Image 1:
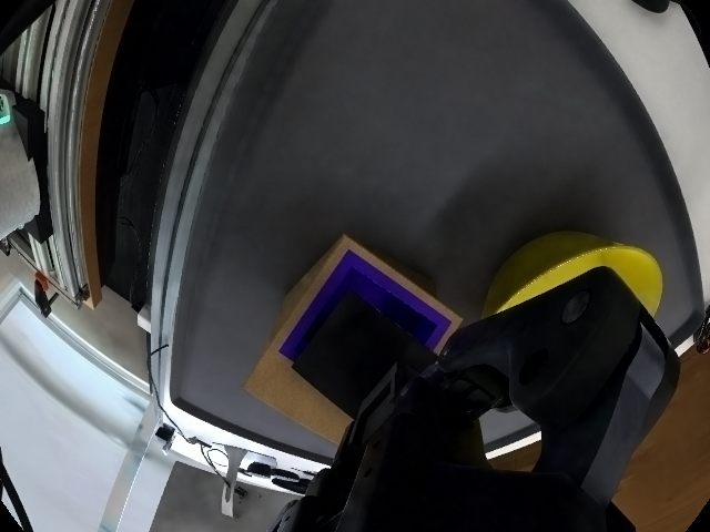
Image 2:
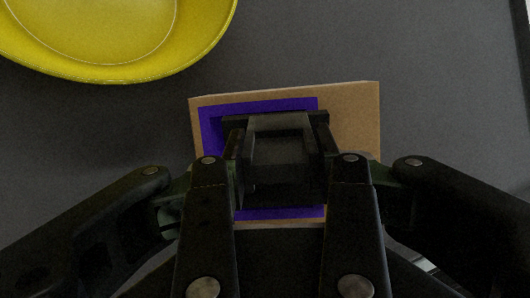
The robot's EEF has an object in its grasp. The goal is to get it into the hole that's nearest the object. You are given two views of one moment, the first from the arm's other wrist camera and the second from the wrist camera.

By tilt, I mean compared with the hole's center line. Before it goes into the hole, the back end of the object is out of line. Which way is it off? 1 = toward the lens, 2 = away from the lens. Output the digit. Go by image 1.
1
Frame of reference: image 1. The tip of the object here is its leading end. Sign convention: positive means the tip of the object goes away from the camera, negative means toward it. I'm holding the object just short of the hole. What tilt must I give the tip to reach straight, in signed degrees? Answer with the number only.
-8
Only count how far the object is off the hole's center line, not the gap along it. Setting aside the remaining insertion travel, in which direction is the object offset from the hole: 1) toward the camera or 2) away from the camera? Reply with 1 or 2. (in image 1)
2
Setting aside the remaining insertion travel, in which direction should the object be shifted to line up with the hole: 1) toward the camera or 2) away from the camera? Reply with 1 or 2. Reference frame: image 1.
1
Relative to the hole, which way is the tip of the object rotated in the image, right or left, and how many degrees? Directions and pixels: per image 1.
Right, 10 degrees
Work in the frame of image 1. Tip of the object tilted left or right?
Right
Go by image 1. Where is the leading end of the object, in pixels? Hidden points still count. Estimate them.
(362, 362)
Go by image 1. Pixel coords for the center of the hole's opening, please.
(367, 339)
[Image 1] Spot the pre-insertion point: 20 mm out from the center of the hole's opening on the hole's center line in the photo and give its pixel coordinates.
(371, 349)
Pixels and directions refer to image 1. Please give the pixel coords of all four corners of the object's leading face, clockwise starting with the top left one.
(350, 288), (437, 354), (373, 427), (292, 366)
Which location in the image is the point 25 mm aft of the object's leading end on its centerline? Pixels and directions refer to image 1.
(356, 376)
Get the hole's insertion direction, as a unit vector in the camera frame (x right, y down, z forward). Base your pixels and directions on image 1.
[-0.06, -0.02, 1.00]
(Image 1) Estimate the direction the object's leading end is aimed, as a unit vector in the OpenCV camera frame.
[0.15, 0.06, 0.99]
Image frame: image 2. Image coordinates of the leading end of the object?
(277, 161)
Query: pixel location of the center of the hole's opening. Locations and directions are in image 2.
(262, 162)
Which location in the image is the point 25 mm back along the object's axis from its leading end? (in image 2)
(278, 182)
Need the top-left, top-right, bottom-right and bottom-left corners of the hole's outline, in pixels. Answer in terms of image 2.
(209, 116), (306, 108), (313, 207), (221, 211)
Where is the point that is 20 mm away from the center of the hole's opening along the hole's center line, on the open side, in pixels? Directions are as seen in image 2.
(258, 171)
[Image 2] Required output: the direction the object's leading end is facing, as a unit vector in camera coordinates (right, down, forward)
[0.02, -0.42, 0.91]
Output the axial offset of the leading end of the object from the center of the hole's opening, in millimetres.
10.8 mm
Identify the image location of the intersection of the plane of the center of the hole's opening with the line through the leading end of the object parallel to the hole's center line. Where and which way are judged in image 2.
(278, 156)
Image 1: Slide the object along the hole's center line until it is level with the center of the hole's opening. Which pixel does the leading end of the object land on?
(360, 356)
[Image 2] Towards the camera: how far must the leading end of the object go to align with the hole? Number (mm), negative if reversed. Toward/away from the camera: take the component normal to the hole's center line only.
-7.1
